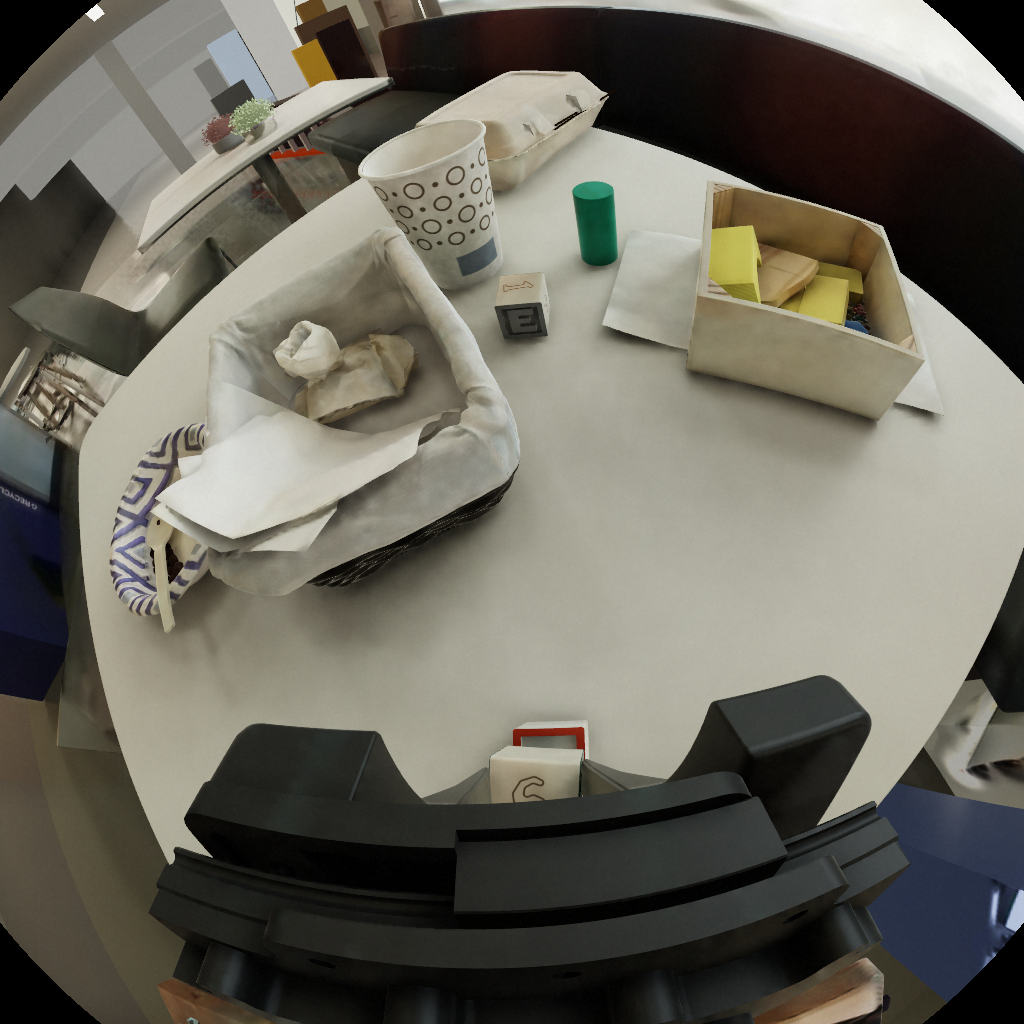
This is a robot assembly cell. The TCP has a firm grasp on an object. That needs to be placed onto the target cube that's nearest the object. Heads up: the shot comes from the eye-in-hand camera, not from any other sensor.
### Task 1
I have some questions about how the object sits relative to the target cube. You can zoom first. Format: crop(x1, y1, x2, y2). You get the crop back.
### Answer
crop(440, 680, 610, 850)
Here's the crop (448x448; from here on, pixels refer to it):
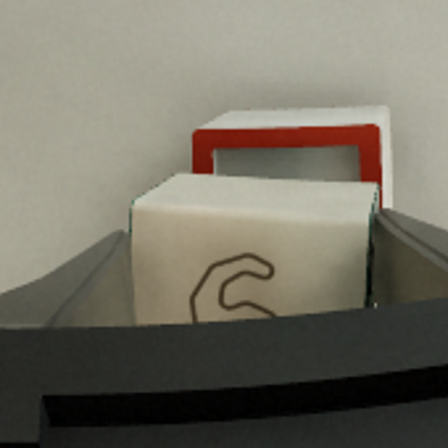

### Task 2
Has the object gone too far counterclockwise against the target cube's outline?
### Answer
No

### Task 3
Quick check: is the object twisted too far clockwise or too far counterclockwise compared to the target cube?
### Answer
clockwise

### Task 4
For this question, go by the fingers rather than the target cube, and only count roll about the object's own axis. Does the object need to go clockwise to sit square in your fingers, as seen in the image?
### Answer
No

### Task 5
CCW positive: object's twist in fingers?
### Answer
-7°

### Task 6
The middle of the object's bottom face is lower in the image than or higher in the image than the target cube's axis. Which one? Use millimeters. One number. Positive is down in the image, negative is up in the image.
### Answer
7.0

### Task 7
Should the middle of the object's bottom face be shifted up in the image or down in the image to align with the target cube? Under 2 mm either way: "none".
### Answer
up
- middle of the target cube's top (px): (287, 217)
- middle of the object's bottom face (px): (274, 271)
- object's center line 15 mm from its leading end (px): (260, 294)
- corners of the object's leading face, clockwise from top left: (178, 171), (381, 181), (371, 367), (169, 353)
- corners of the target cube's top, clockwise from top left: (190, 128), (381, 122), (386, 304), (194, 305)
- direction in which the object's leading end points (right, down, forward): [0.19, 0.36, 0.91]
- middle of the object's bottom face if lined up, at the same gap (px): (280, 227)
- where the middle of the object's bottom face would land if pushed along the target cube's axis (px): (282, 259)
